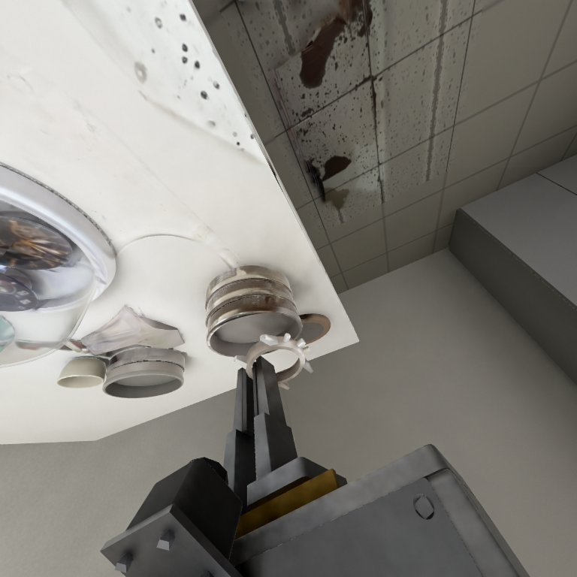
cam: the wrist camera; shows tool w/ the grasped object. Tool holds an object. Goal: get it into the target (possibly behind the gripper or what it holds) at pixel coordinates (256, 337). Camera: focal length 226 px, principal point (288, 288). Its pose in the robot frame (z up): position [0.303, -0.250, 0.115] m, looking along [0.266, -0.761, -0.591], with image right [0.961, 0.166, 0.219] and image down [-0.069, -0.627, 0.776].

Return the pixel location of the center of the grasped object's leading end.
(274, 356)

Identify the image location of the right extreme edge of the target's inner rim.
(299, 329)

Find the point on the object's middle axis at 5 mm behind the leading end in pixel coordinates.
(275, 362)

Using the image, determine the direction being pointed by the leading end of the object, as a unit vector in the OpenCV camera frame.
[-0.19, -0.53, 0.83]

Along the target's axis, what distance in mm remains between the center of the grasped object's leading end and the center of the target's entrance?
15.7 mm

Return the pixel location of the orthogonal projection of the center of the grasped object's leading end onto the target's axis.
(259, 358)

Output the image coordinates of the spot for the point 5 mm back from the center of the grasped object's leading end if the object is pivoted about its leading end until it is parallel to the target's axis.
(276, 363)

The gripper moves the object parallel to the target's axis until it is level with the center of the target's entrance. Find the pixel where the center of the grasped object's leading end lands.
(270, 335)

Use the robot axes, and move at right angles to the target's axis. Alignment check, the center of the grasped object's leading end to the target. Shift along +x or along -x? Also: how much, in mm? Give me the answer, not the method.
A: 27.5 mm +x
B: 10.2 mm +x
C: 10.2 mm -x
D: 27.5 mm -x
C

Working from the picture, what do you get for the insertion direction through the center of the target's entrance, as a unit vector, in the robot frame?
[0.00, 0.00, -1.00]

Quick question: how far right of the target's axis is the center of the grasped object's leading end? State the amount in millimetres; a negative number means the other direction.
10.2

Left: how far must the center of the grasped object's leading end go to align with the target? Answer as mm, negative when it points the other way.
10.2

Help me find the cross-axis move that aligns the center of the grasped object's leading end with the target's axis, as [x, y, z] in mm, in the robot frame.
[-10.2, -0.6, 0.0]

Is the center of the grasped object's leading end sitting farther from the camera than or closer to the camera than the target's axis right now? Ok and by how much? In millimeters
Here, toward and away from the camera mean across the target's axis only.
farther, 1.0 mm

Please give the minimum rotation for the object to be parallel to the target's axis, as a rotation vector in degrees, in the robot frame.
[19, 4, 0]

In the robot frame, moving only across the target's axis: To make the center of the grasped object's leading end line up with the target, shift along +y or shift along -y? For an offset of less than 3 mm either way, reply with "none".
none

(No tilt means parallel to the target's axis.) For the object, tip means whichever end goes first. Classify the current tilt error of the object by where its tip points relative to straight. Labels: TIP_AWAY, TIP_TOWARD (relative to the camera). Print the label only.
TIP_AWAY

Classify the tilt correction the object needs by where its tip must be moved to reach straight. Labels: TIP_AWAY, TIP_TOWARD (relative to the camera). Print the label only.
TIP_TOWARD
